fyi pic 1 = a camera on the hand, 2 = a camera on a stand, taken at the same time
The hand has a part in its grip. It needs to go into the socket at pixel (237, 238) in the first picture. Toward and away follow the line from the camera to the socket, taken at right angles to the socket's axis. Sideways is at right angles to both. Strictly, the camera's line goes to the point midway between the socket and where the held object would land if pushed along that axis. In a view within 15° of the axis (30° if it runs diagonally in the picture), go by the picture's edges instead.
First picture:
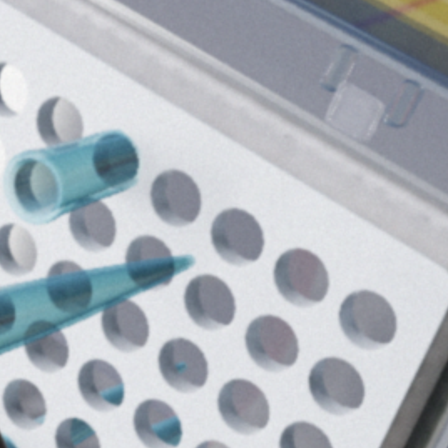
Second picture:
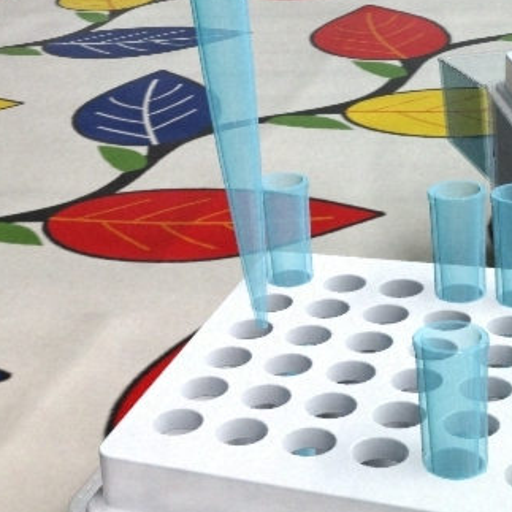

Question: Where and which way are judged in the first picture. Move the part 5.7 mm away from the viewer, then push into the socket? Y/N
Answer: No. Tilt the part's tail end 3° toward the bottom of the picture and 4° away from the viewer, pivoting on its leading end. Then make that move, and slide it straight in.
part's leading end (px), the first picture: (190, 260)
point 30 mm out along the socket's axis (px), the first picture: (109, 290)
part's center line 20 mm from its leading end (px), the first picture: (102, 288)
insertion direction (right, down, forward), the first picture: [0.59, -0.19, 0.79]
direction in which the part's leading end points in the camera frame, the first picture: [0.56, -0.12, 0.82]
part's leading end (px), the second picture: (262, 326)
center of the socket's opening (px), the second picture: (308, 440)
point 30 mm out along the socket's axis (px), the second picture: (294, 252)
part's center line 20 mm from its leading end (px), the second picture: (245, 196)
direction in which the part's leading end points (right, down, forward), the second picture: [0.17, 0.89, 0.42]
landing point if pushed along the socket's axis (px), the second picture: (273, 451)
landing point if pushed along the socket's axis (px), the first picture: (272, 226)

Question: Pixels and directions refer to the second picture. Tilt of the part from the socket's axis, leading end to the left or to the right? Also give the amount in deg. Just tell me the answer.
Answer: 2° right

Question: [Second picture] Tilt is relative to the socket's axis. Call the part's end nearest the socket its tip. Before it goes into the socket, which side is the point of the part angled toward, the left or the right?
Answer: It's angled toward the right.
